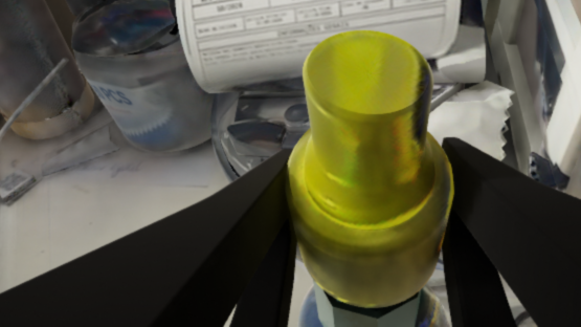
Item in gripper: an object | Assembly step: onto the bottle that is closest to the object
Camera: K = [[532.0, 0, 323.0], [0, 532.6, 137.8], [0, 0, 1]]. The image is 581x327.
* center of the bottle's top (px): [369, 263]
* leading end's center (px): [368, 238]
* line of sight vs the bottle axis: 30°
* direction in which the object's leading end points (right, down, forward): [0.07, 0.59, 0.80]
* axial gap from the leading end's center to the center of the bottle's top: 5.9 mm
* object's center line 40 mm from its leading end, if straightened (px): [368, 89]
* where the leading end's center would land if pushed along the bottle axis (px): [368, 254]
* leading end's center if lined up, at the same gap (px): [369, 248]
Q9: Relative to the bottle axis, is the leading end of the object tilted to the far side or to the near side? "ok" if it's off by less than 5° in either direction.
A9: far side
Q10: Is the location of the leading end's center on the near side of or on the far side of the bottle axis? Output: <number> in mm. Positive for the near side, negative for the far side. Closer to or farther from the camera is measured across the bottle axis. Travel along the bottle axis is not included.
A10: -2.2
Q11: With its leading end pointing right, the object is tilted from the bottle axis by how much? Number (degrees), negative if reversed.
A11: 0
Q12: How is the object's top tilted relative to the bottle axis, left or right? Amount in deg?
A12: 0°
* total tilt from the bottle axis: 7°
